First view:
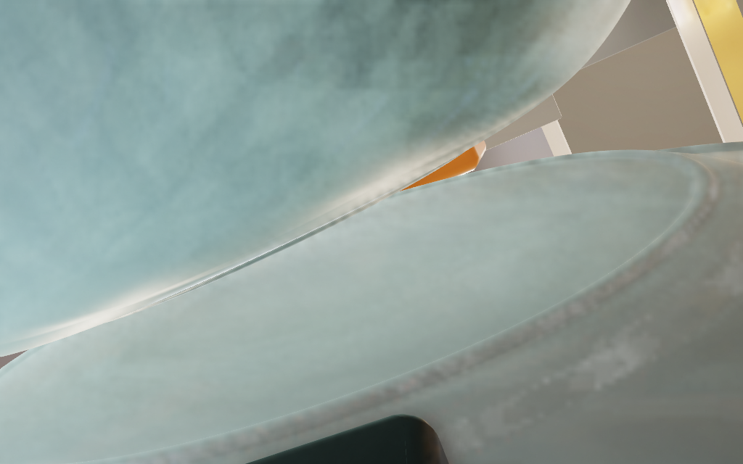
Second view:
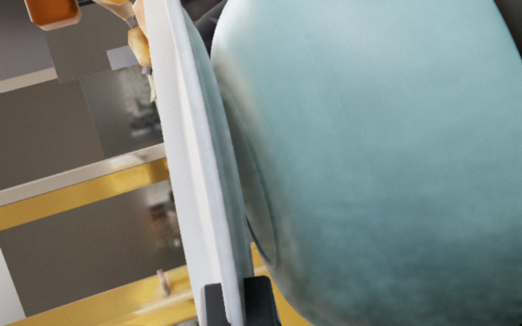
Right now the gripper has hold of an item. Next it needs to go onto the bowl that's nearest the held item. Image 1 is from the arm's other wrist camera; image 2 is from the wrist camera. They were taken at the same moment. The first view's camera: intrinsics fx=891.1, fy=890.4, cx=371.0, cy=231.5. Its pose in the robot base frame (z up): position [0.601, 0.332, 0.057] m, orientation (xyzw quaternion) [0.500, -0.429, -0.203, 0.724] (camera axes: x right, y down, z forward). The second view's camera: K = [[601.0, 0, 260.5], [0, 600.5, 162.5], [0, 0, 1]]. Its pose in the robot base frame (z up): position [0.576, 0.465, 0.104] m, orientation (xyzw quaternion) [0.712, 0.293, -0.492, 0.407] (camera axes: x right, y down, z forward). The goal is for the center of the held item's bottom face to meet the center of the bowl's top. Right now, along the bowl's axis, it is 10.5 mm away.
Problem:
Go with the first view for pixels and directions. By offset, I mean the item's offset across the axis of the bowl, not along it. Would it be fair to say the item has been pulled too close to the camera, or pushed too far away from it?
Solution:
pushed

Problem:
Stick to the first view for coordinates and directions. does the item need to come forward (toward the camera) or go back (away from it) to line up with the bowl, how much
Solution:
forward, 3.4 mm

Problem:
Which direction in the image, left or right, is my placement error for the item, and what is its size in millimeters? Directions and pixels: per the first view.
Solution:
Right, 2.4 mm

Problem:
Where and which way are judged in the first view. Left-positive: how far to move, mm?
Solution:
2.4 mm

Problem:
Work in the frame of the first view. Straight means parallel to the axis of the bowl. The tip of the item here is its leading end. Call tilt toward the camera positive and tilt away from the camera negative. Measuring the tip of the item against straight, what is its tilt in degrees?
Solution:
+3.3°

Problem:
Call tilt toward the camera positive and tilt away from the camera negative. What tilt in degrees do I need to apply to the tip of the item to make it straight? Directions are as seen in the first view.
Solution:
-3.3°

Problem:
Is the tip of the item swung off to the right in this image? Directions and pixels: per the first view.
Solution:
Yes.

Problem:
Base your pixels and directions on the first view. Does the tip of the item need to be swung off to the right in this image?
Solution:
No.
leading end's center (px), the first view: x=322, y=272
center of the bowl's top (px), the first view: x=283, y=224
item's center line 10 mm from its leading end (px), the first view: x=341, y=325
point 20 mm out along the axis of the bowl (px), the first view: x=334, y=331
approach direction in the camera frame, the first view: [-0.42, -0.90, -0.13]
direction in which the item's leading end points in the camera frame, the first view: [-0.32, -0.93, -0.18]
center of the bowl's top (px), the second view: x=243, y=180
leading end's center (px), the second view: x=216, y=189
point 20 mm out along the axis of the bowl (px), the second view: x=193, y=196
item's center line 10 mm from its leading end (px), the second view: x=191, y=194
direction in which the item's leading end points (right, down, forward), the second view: [0.97, -0.18, 0.19]
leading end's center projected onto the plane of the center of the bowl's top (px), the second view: x=242, y=181
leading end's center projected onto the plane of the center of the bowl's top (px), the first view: x=295, y=216
